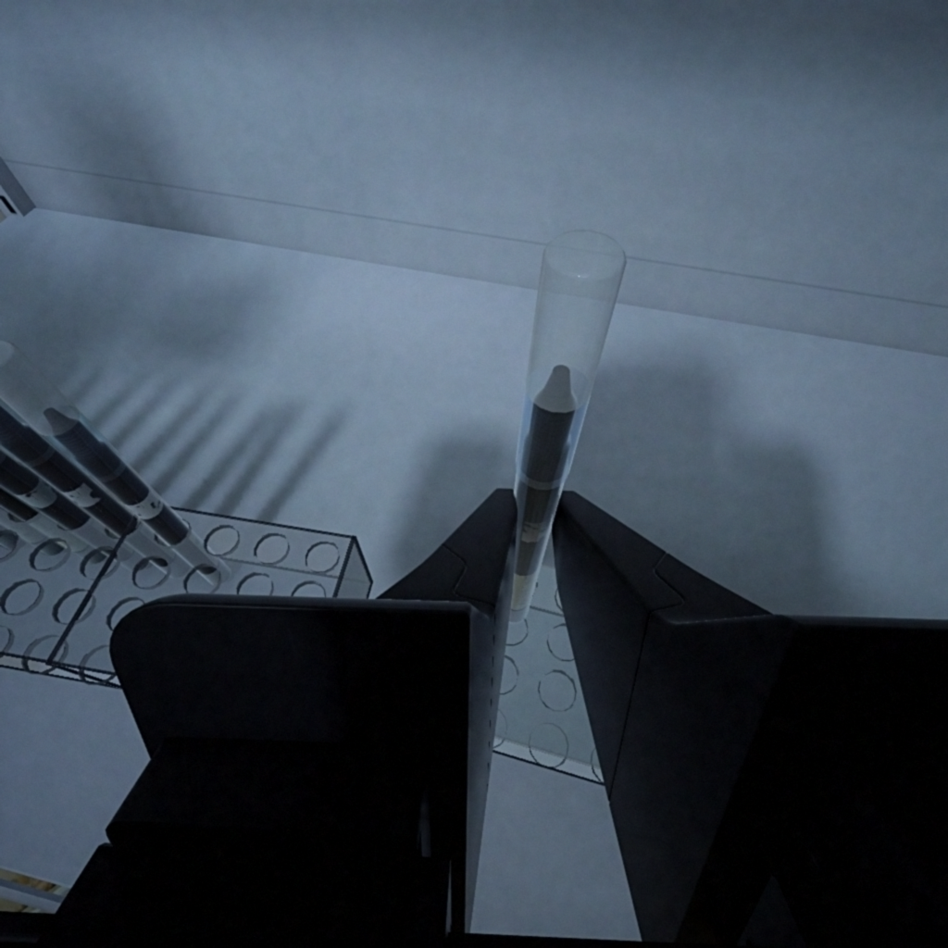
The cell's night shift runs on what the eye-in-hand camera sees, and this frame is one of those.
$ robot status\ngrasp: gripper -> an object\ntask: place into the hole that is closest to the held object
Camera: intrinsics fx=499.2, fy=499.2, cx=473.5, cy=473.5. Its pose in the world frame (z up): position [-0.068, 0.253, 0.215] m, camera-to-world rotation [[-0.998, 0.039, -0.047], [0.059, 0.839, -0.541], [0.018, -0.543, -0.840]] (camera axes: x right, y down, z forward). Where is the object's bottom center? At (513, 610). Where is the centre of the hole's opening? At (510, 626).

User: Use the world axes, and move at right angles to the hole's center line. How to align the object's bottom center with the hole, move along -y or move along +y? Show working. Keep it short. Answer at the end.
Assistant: Move right ≈ 0.4 mm, along [-0.93, 0.36, 0.00]
Move to the far side ≈ -4.9 mm, along [-0.36, -0.93, 0.00]
y: 0.4 × 0.36 + -4.9 × -0.93 = 4.7 mm
=> +y
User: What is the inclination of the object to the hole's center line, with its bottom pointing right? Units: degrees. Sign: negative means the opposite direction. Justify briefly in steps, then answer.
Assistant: Bottom at (513, 610)
50 mm back along its center line: (526, 546)
If it were straight, that would be at (530, 547)
The difference has a component of 4.4 px left
At about 4.01 px/mm, that's 4.4 / 4.01 = 1.1 mm
Its top leans asin(1.1 / 50) = 1° that way, so its bottom points right
=> 1
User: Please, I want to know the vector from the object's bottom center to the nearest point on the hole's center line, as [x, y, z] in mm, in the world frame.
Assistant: [1.4, 4.7, 0.0]
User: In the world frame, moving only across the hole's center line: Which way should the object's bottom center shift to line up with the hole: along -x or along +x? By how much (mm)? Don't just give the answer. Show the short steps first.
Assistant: Move right ≈ 0.4 mm, along [-0.93, 0.36, 0.00]
Move to the far side ≈ -4.9 mm, along [-0.36, -0.93, 0.00]
x: 0.4 × -0.93 + -4.9 × -0.36 = 1.4 mm
=> +x, 1.4 mm
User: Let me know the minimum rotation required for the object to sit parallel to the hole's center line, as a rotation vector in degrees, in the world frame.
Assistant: [0, -1, 0]
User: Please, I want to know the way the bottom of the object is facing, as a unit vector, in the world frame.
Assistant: [-0.02, 0.01, -1.00]
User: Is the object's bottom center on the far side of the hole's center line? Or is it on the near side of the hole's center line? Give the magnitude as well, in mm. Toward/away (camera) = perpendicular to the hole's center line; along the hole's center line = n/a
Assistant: far side, 4.9 mm
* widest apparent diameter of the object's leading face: 29 px
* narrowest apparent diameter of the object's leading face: 27 px
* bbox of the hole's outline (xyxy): [493, 609, 527, 644]
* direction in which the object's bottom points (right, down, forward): [0.00, 0.55, 0.84]
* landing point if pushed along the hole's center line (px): (513, 612)
